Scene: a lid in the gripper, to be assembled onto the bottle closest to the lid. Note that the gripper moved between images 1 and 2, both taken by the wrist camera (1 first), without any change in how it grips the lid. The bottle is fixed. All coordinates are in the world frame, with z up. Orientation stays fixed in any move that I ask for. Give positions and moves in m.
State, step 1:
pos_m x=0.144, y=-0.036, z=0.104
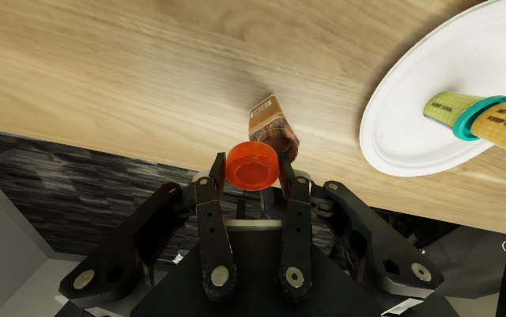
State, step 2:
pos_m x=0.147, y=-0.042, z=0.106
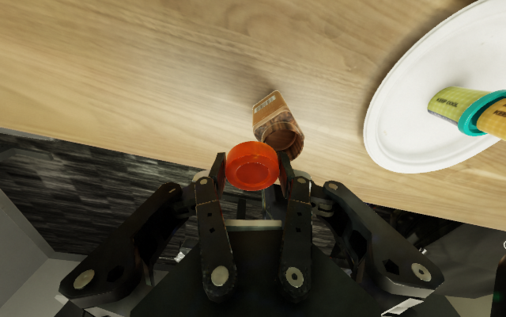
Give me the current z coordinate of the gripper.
0.106
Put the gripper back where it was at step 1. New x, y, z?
x=0.144, y=-0.036, z=0.104
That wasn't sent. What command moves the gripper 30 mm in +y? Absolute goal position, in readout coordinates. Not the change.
x=0.147, y=-0.012, z=0.106
